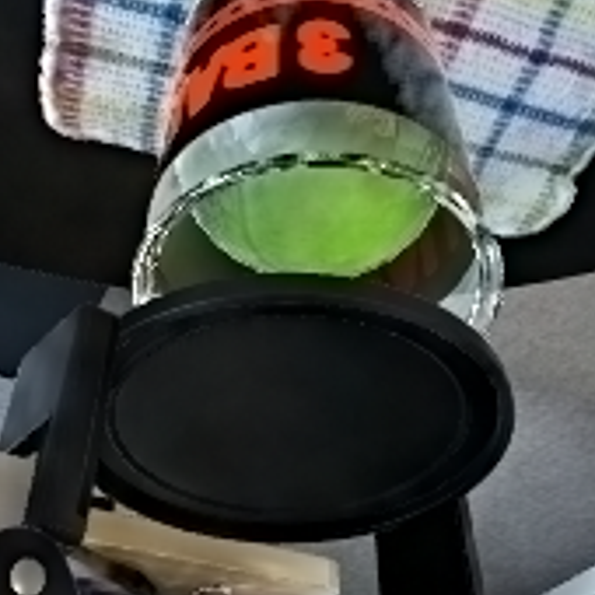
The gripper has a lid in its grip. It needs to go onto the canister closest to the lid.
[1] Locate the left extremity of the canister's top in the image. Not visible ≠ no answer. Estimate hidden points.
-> (131, 311)
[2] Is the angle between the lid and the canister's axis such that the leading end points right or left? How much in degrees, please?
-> 0 degrees
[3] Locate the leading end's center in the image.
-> (288, 420)
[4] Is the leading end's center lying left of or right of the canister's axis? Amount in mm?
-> Left, 6.1 mm
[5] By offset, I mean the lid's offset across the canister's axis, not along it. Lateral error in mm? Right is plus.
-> -6.1 mm
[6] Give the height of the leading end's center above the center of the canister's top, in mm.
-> 22.6 mm
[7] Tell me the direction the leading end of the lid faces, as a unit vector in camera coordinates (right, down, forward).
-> [-0.02, -0.70, 0.72]
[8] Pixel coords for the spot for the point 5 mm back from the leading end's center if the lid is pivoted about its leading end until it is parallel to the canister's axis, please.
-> (288, 444)
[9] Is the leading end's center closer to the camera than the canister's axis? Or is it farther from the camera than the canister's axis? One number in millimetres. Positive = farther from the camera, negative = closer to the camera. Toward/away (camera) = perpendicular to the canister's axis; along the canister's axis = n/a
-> +6.0
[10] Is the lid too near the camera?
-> No
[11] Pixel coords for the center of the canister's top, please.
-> (317, 307)
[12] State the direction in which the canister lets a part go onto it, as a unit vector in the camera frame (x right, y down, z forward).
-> [-0.02, -0.70, 0.72]
